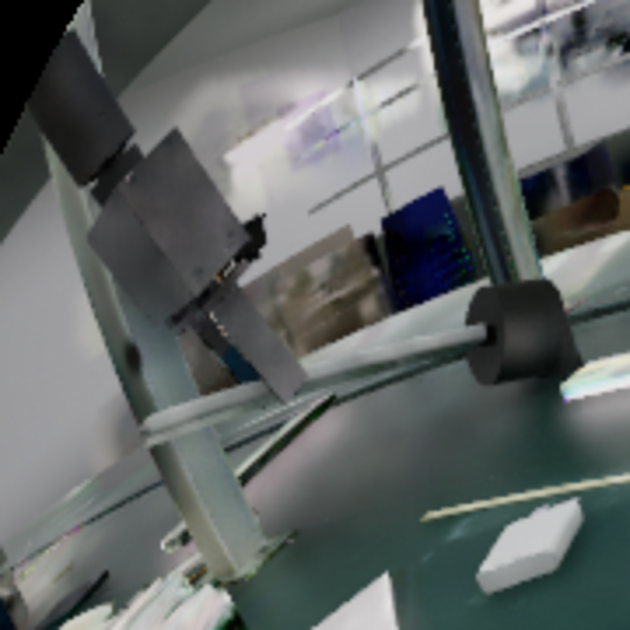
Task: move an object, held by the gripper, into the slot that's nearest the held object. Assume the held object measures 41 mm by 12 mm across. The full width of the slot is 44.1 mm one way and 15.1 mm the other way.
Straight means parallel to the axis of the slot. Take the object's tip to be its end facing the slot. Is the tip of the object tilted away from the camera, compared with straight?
Yes
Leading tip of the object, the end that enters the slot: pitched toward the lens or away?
Away
